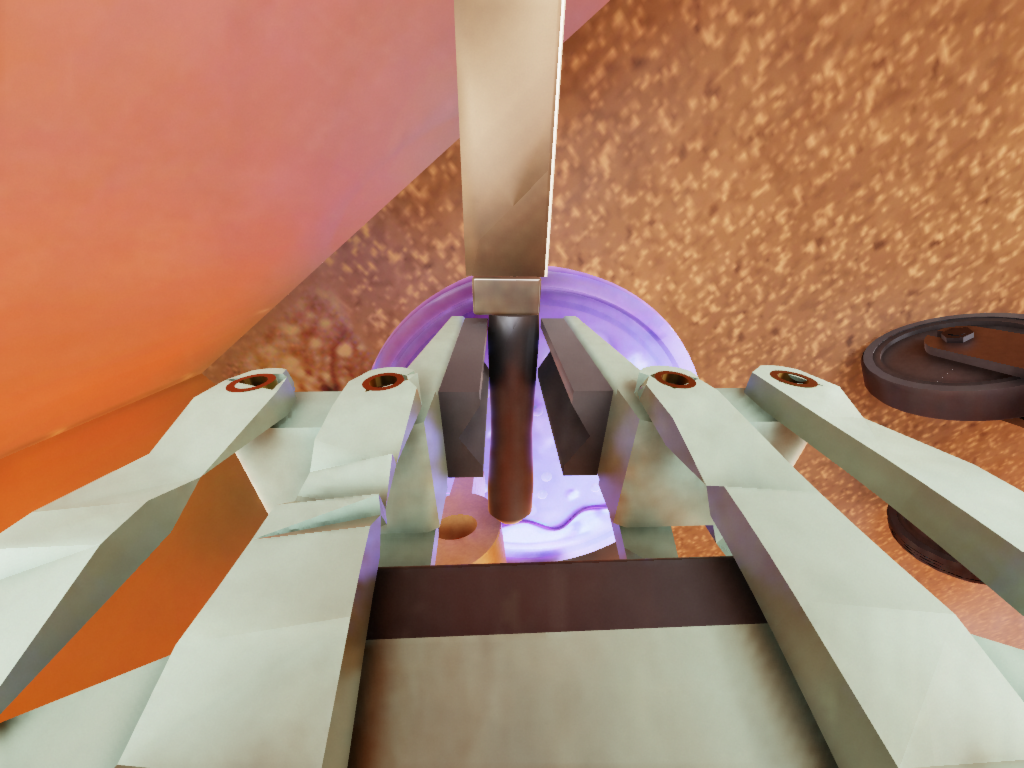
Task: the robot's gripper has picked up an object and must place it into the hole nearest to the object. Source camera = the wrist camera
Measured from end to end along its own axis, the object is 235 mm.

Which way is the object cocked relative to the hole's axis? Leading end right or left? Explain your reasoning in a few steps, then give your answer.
Leading end at [509, 518]
50 mm back along its center line: [511, 427]
If it were straight, that would be at [498, 424]
The difference has a component of 11.2 px right
At about 2.64 px/mm, that's 11.2 / 2.64 = 4.2 mm
Its tail end leans asin(4.2 / 50) = 5° that way, so its leading end points left
Final answer: left
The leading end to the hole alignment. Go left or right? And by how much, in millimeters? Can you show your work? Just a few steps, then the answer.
Leading end at [509, 518], hole at [455, 526]
Gap along the axis ≈ 2.6 mm
Pushed straight in, it lands at [510, 522]
Its miss has a component of 55.1 px right
Scale that way ≈ 2.24 px/mm
Offset = 55.1 / 2.24 = 24.6 mm
Final answer: left, 24.6 mm
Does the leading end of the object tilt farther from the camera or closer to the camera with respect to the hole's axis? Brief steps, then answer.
If it were straight, the object would be seen about 41° from end-on
It's seen about 38° from end-on
Its tail end leans 41 - 38 = 3° closer to the camera, so its leading end points farther from the camera
Final answer: farther
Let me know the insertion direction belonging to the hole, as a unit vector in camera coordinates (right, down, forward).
[0.08, 0.91, 0.42]
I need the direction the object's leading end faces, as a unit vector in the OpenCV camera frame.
[-0.02, 0.89, 0.46]
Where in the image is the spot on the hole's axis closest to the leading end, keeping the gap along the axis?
[454, 522]
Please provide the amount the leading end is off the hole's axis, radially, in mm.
25.2 mm
